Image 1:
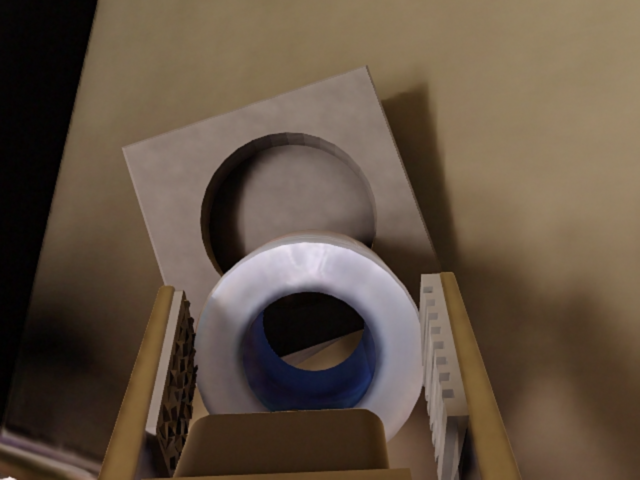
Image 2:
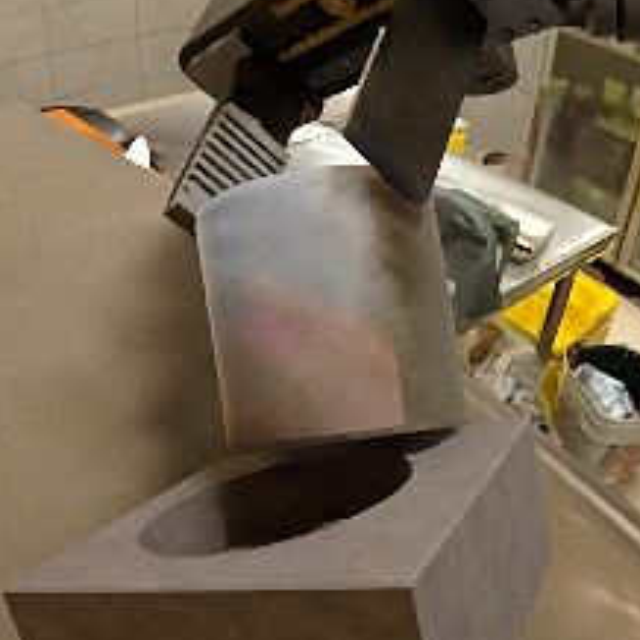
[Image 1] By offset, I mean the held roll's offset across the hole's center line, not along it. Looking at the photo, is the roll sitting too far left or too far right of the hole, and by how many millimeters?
Too far right, 8.3 mm

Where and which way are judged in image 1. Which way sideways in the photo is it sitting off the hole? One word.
right

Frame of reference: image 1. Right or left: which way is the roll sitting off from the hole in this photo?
right

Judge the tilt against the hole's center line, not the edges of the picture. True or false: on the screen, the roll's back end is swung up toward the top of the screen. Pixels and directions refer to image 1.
False

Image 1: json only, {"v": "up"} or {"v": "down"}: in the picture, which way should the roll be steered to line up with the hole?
{"v": "up"}

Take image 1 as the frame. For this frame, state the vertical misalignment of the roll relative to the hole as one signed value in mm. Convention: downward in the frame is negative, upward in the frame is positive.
-32.5 mm

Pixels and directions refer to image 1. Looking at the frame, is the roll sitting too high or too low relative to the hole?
Too low
